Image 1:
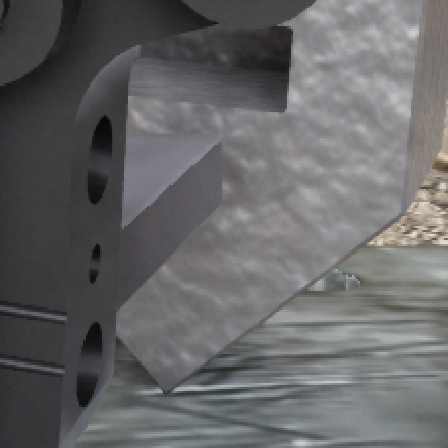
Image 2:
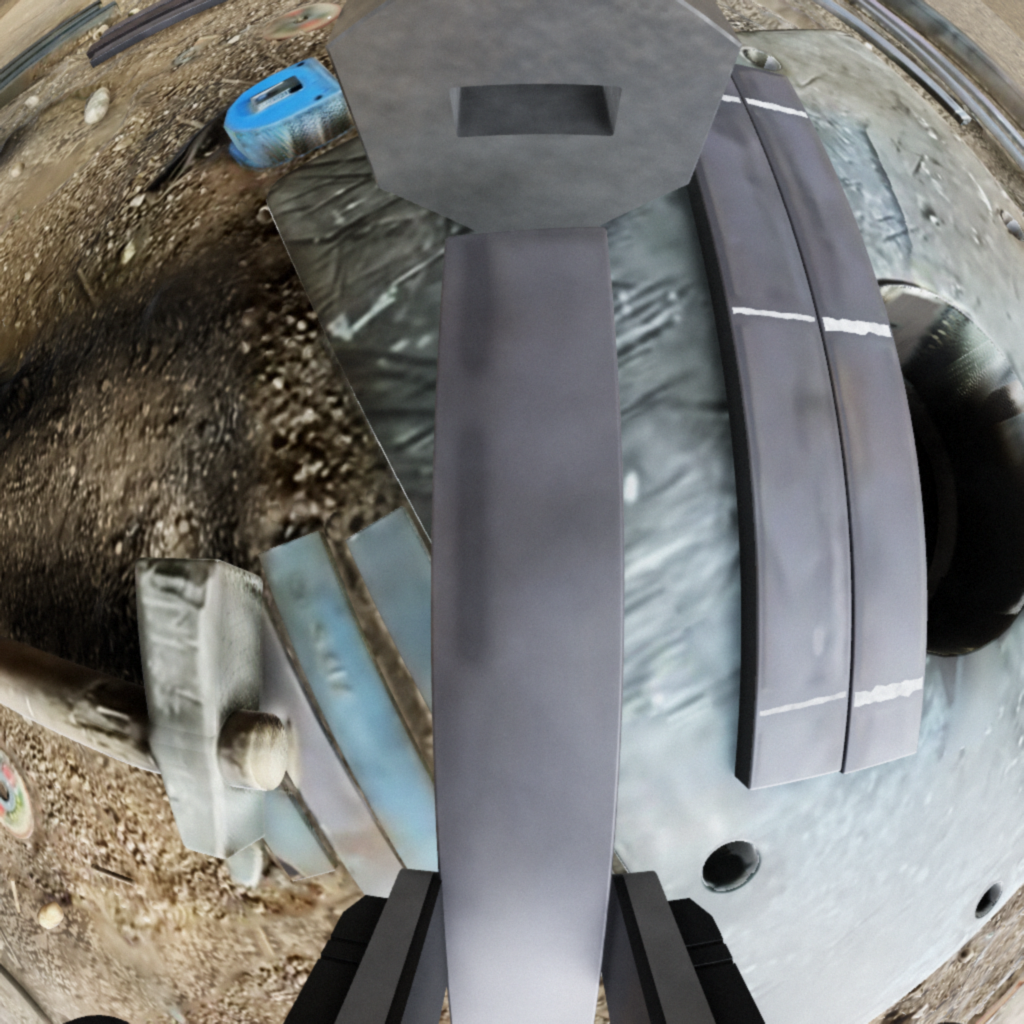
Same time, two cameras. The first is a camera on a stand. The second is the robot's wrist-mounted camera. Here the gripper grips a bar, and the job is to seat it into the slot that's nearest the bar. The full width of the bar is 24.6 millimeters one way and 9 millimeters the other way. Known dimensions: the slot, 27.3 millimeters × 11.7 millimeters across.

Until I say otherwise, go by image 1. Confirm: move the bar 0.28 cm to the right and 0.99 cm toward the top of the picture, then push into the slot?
No. Twist the bar 6° clockwise, as seen from its rear end. Then make that move, and slide it straight in.
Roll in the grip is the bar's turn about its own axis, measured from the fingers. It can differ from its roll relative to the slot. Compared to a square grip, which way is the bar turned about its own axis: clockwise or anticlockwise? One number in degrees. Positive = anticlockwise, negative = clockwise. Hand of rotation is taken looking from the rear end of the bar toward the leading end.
6
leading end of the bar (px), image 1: [127, 167]
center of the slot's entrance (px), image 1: [189, 59]
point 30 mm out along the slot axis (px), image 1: [135, 100]
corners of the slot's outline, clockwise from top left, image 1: [94, 6], [293, 27], [286, 113], [89, 91]
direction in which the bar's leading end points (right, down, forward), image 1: [0.26, -0.23, 0.94]
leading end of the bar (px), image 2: [527, 244]
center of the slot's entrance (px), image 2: [535, 110]
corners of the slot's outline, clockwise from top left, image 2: [448, 88], [622, 86], [613, 136], [456, 137]
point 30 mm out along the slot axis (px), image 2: [545, 242]
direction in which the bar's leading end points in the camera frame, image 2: [0.00, -0.99, 0.11]
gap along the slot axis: 2.27 cm
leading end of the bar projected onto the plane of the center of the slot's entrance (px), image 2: [523, 151]
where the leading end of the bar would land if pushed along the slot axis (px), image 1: [168, 131]
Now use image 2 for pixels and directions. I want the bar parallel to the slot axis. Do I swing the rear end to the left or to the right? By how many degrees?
right, 1°
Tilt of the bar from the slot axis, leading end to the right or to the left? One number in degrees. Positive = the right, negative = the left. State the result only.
1
